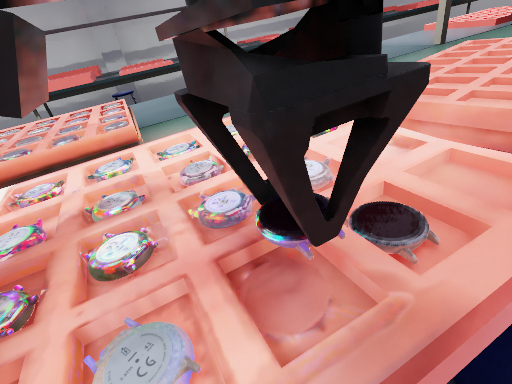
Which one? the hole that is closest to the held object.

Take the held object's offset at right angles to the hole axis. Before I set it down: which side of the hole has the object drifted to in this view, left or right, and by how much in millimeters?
Right, 5.6 millimeters

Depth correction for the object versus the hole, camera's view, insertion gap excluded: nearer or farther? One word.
nearer

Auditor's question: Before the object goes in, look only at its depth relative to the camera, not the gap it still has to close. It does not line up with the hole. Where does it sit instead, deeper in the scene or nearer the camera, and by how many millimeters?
Deeper in the scene, 25.1 mm
